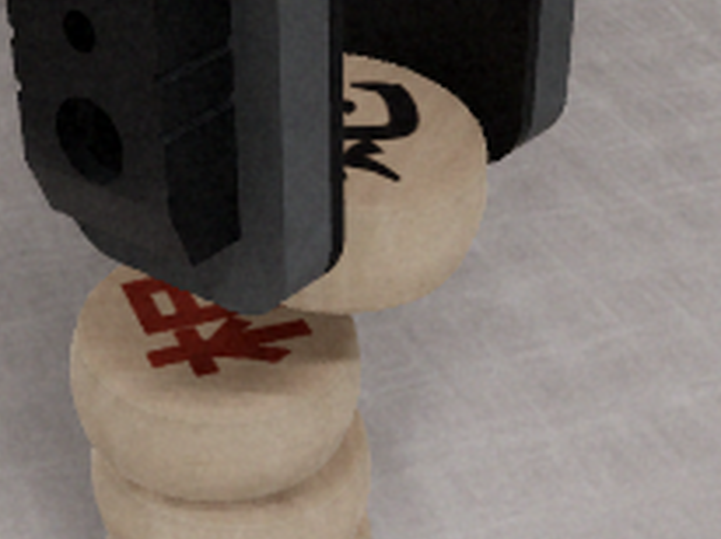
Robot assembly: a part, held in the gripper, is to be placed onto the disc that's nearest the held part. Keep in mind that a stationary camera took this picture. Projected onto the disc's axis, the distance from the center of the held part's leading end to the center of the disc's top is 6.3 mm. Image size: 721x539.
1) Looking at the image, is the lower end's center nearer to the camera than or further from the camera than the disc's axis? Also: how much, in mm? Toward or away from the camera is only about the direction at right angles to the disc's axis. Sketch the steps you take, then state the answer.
Lower end at (320, 231), disc at (215, 317)
Gap along the axis ≈ 6.3 mm
Pushed straight on, it lands at (316, 291)
Its miss has a component of 30.4 px further from the camera
Scale that way ≈ 7.48 px/mm
Offset = 30.4 / 7.48 = 4.1 mm
Answer: further, 4.1 mm
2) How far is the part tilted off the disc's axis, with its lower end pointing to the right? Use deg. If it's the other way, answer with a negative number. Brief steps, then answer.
Lower end at (320, 231)
10 mm back along its center line: (337, 129)
If it were straight, that would be at (327, 129)
The difference has a component of 9.6 px to the right
At about 12.92 px/mm, that's 9.6 / 12.92 = 0.7 mm
Its top leans asin(0.7 / 10) = 4° that way, so its lower end points to the left
Answer: -4
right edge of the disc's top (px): (357, 324)
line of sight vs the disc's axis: 51°
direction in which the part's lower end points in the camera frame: [-0.03, 0.78, 0.62]
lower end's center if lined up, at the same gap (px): (216, 257)
